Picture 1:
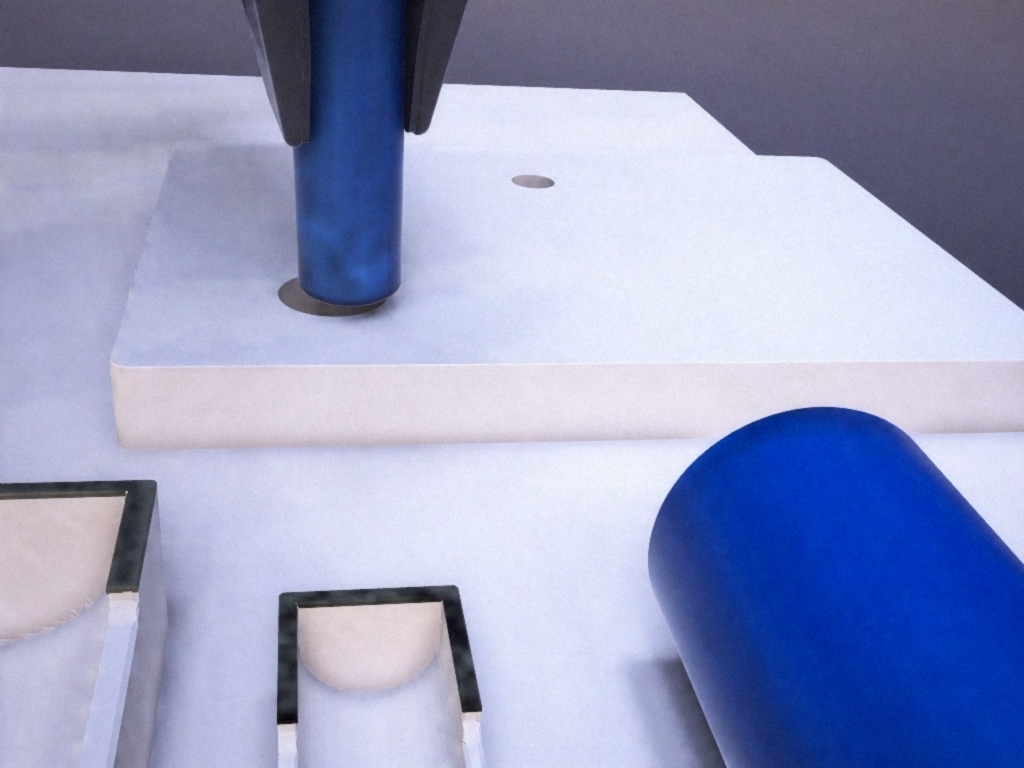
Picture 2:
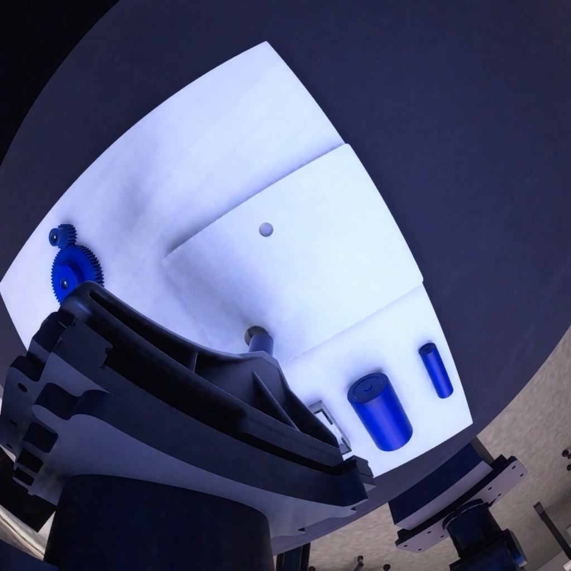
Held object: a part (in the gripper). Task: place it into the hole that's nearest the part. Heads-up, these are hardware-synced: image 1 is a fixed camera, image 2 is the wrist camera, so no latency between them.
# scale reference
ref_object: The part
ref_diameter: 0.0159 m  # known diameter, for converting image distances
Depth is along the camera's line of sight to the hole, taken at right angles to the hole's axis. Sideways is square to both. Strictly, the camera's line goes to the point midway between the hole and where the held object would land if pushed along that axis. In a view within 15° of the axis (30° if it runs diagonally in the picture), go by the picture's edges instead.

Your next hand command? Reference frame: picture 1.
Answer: Swing the part's rear end 8° further from the camera, pivoting on its leading end. Move the part 2.7 mm to the left and 3.9 mm further from the camera. Then guide it straight in.
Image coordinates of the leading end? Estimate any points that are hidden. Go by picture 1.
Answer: (350, 281)
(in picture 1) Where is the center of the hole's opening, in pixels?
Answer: (332, 292)
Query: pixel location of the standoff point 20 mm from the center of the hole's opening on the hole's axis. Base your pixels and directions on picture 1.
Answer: (333, 172)
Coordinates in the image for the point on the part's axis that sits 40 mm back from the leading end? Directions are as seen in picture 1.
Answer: (347, 27)
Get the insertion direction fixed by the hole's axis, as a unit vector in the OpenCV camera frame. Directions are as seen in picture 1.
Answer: [-0.08, 0.88, 0.47]
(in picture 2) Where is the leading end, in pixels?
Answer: (262, 342)
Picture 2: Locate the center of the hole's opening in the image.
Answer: (256, 337)
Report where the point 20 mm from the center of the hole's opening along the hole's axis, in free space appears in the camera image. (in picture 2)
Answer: (251, 349)
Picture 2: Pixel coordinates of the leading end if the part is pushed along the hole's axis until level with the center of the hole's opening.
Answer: (262, 340)
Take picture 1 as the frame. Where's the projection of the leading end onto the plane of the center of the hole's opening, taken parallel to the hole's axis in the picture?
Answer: (349, 303)
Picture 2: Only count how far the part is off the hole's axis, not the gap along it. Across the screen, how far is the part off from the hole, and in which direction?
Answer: 4.7 mm to the right
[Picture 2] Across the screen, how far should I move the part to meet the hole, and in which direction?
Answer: 4.7 mm to the left
